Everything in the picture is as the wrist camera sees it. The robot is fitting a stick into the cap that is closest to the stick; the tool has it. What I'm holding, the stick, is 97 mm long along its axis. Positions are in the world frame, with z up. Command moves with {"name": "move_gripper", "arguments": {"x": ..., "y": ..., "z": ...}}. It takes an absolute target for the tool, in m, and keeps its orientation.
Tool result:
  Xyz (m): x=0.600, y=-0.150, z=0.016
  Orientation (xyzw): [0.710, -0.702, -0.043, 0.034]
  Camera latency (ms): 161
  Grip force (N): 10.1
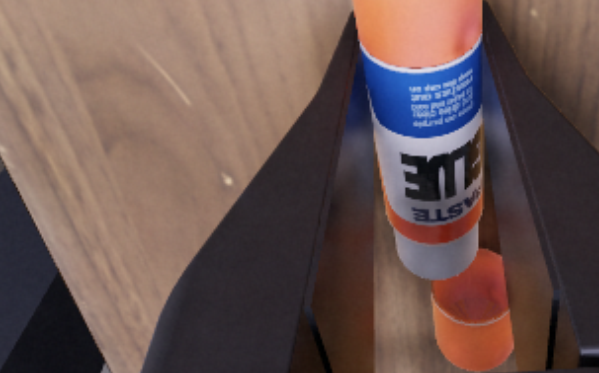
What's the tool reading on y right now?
-0.150
